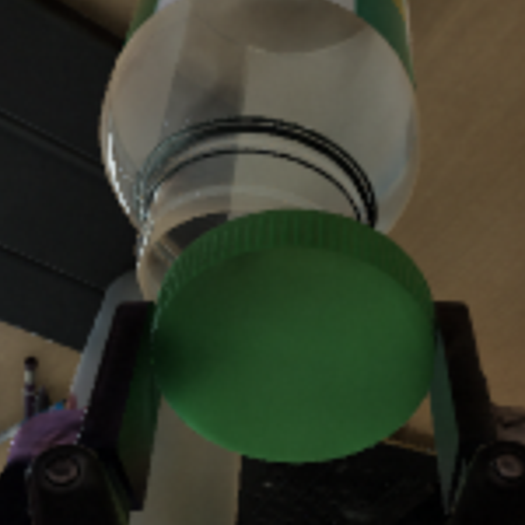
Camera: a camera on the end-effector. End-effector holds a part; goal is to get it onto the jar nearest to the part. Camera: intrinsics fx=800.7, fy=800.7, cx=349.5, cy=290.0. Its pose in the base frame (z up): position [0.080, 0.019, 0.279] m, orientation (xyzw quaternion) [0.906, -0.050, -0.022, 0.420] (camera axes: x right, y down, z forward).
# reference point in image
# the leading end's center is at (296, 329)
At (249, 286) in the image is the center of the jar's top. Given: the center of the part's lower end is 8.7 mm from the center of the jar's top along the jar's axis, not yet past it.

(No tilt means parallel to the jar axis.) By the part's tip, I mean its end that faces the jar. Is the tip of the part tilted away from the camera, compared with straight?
Yes
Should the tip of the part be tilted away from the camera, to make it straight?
No
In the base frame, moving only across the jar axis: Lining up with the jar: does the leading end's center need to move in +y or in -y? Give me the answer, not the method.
+y
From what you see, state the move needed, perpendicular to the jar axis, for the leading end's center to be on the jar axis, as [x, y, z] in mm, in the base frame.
[-9.9, 5.2, 0.0]
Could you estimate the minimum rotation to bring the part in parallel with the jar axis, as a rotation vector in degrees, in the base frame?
[14, -3, 0]
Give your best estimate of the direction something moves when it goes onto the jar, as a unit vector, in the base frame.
[0.00, 0.00, -1.00]
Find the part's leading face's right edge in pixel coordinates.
(433, 339)
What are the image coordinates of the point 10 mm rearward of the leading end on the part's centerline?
(295, 360)
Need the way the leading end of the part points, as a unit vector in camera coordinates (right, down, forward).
[-0.03, -0.58, 0.81]
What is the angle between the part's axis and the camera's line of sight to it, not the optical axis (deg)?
39°
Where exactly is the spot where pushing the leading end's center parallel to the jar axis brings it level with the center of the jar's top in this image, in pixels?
(298, 298)
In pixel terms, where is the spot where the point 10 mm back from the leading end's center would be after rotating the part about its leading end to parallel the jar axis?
(294, 368)
